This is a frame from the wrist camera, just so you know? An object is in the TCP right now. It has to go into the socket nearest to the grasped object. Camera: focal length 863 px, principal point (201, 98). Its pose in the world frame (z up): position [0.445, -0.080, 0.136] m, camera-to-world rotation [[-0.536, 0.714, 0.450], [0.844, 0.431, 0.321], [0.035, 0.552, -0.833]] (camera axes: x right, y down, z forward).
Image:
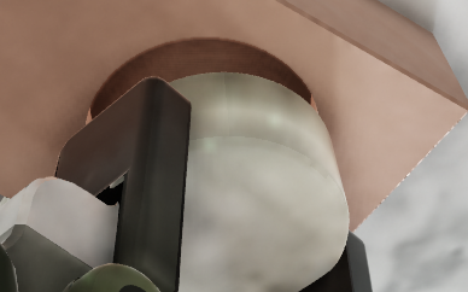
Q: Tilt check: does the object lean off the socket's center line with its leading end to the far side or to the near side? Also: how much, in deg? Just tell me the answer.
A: near side, 1 deg

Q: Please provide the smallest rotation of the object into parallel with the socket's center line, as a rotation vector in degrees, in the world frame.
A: [1, -1, 0]

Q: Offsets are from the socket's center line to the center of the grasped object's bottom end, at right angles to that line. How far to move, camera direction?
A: 4.4 mm toward the camera.

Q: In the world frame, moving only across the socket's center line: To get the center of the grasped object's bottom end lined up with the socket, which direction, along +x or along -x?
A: -x

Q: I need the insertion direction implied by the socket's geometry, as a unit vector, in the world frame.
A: [0.00, 0.00, -1.00]

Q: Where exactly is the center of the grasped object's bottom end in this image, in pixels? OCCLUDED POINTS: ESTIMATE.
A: (218, 167)

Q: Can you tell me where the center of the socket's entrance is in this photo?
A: (202, 139)

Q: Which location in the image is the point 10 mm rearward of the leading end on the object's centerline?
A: (222, 209)

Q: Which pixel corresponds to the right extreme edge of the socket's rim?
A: (320, 130)

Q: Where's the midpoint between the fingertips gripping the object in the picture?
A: (218, 189)

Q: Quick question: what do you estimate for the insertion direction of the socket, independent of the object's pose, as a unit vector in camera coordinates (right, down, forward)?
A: [-0.04, -0.55, 0.83]

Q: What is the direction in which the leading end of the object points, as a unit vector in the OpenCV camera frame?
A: [-0.04, -0.57, 0.82]

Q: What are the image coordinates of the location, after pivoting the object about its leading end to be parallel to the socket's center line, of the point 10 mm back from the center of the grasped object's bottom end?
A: (222, 208)
